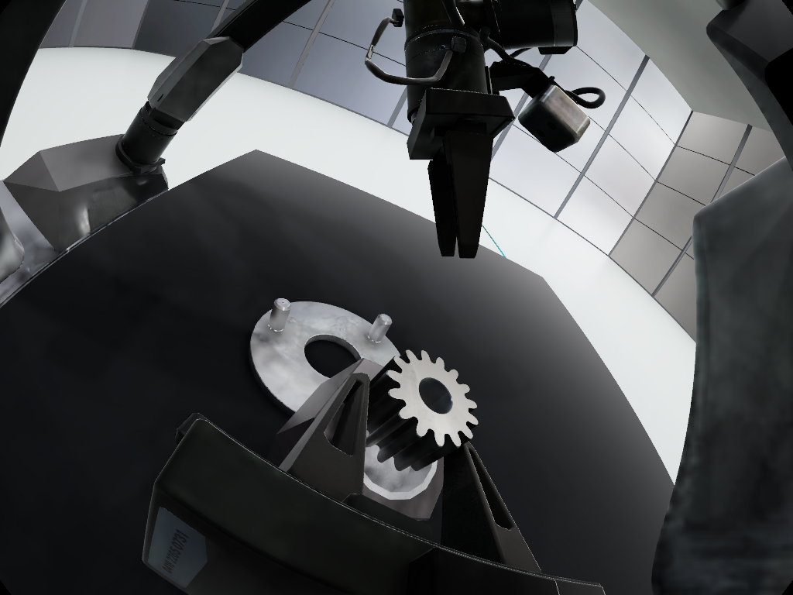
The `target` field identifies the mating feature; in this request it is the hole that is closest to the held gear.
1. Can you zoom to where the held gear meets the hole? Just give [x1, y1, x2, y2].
[270, 330, 520, 580]
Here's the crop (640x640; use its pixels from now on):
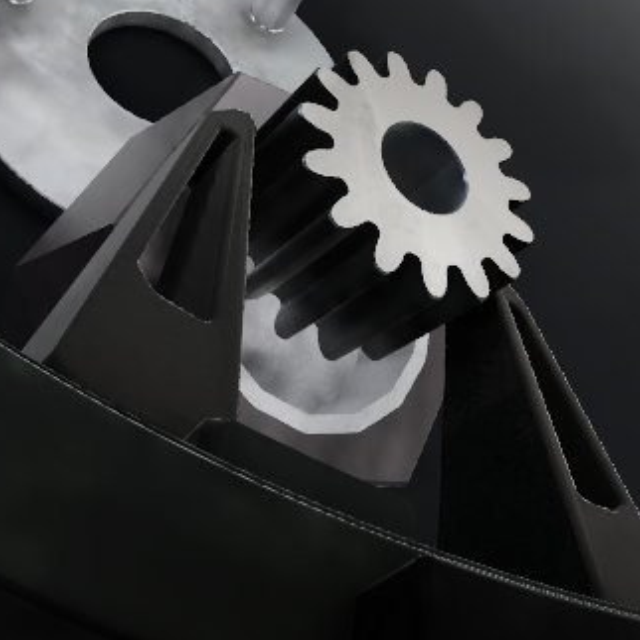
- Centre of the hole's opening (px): (323, 282)
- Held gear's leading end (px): (329, 242)
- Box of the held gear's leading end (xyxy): [213, 134, 431, 362]
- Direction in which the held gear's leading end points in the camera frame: [-0.53, 0.66, 0.53]
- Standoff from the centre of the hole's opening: 7.0 mm
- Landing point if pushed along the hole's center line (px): (301, 252)
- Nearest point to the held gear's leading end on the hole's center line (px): (351, 273)
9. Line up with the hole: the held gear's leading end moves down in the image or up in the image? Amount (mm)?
Down, 5.9 mm
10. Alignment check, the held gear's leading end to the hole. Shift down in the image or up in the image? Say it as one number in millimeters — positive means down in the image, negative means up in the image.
5.9
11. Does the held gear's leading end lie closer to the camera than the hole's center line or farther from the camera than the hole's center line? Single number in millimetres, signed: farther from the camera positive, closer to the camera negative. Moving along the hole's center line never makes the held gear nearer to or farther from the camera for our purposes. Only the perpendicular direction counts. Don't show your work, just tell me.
-2.3
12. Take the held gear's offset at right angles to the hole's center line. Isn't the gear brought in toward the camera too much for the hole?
Yes
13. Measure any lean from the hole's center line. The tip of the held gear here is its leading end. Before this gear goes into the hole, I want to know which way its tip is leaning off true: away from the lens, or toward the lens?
Away from the lens
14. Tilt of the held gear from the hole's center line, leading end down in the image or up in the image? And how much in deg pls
Down, 12.2°
